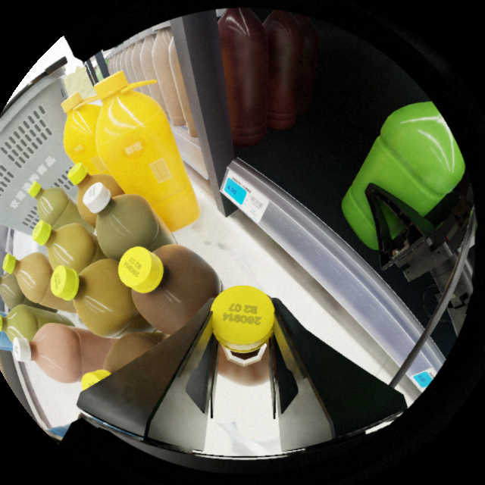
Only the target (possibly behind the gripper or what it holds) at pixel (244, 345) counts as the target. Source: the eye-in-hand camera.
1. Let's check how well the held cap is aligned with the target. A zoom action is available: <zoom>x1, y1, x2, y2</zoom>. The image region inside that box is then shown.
<zoom>170, 260, 320, 410</zoom>
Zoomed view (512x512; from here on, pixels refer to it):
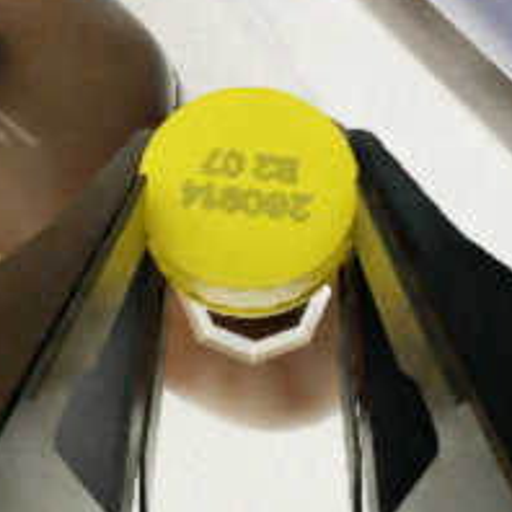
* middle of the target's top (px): (253, 291)
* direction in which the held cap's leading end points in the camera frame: [0.01, 0.66, 0.75]
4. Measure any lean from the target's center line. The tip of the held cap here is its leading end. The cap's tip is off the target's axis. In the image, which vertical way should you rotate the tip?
Up
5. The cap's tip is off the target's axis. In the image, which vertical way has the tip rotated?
Down
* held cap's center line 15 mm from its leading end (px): (248, 185)
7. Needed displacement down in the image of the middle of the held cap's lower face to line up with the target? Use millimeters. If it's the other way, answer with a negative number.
12.7
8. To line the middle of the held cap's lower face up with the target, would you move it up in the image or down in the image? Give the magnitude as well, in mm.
down, 12.7 mm
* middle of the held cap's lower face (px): (249, 217)
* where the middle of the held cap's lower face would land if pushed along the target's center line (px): (251, 217)
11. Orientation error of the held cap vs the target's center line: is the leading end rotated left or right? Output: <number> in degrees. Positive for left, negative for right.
2
